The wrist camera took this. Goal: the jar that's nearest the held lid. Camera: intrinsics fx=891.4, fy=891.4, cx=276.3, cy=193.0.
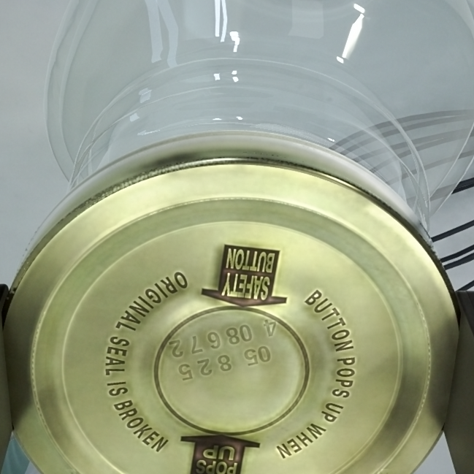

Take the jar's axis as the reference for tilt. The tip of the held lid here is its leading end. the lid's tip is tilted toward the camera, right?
no

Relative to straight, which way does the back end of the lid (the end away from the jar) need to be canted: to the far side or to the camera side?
Far side

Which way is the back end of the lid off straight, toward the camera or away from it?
Toward the camera, by 19°.

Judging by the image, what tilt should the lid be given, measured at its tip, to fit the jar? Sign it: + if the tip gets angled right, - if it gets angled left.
5°

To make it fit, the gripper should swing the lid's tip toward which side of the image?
Right

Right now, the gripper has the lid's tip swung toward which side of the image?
Left
